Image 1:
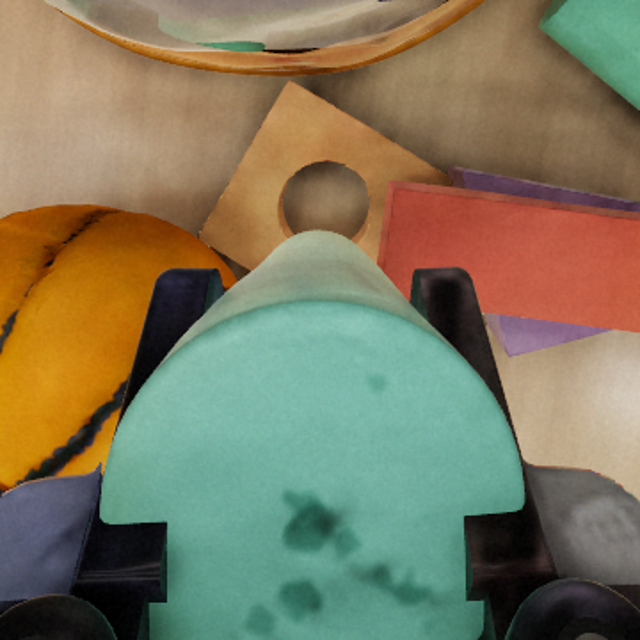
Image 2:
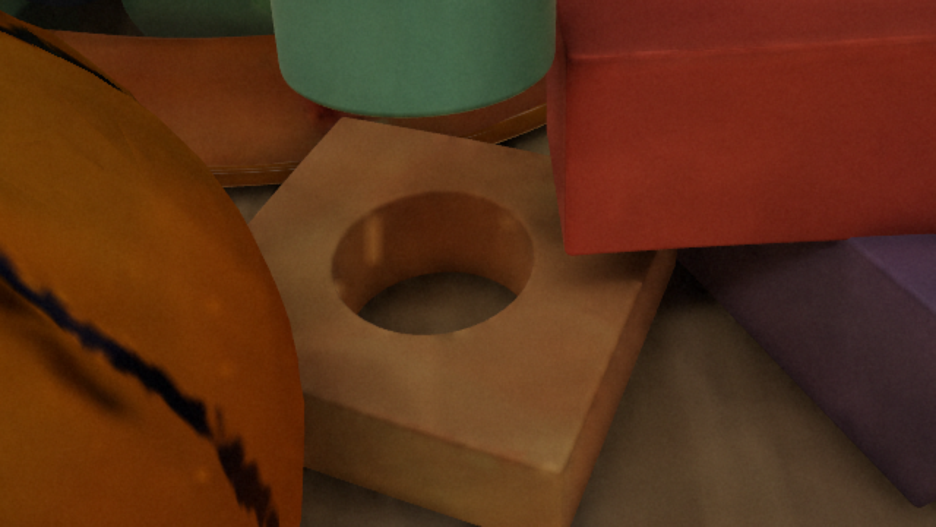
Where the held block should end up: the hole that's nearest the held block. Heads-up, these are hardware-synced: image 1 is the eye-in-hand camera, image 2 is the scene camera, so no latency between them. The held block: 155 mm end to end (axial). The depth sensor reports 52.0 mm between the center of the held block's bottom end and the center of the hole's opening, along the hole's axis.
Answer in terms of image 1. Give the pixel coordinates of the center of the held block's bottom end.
x=318, y=287
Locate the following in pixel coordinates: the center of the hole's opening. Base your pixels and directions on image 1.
x=325, y=210
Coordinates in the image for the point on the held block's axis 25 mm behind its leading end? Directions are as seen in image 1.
x=317, y=298
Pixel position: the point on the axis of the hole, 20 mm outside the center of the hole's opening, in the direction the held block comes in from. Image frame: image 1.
x=323, y=216
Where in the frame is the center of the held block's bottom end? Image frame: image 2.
x=418, y=60
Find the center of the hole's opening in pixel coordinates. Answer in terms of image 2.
x=434, y=258
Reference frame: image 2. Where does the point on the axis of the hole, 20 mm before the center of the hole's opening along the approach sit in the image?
x=425, y=169
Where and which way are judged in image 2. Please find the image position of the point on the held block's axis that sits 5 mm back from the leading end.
x=415, y=25
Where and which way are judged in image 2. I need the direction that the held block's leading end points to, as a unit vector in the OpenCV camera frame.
[0.03, 0.82, 0.56]
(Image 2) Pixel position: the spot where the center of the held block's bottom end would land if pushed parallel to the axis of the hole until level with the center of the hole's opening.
x=444, y=330
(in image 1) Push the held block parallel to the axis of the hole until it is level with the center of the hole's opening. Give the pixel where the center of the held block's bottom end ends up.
x=323, y=256
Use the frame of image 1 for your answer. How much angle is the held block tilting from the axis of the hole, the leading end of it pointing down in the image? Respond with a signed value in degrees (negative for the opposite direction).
7
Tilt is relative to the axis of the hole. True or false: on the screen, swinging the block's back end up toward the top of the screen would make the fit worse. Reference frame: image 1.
True
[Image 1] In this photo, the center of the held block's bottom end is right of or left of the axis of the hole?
Left
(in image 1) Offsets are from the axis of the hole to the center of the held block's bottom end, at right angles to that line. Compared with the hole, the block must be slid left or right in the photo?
Right
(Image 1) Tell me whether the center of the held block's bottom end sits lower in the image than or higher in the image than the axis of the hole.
Lower
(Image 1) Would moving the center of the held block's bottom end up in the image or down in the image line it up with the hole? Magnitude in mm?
18.9 mm up
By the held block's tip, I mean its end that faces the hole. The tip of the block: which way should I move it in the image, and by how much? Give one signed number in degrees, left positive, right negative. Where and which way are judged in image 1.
-2°
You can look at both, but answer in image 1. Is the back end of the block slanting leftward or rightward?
It slants rightward.
